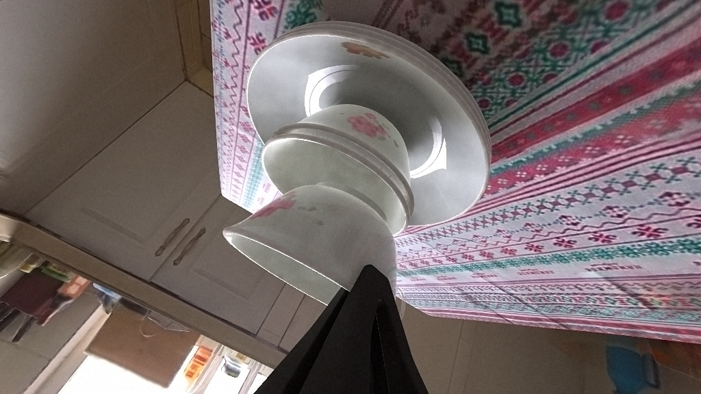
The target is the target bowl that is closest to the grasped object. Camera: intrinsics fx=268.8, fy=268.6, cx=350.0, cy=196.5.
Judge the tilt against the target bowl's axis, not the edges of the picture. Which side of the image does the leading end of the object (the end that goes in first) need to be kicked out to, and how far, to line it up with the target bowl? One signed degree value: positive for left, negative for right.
2°
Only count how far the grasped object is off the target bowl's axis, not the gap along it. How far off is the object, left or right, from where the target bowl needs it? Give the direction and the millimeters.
14.5 mm right
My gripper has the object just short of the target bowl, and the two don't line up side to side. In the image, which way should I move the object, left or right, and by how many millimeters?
Left, 14.5 mm
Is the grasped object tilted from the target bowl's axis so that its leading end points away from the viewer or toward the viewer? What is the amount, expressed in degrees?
toward, 2°
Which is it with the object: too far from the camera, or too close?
Too close to the camera, 5.3 mm.
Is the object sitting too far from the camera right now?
No
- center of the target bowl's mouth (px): [331, 196]
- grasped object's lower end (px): [349, 208]
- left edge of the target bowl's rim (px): [263, 161]
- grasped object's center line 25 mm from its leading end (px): [331, 240]
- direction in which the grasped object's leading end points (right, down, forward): [0.44, -0.78, 0.45]
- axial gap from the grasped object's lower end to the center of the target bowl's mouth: 4.1 mm
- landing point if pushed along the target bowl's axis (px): [351, 203]
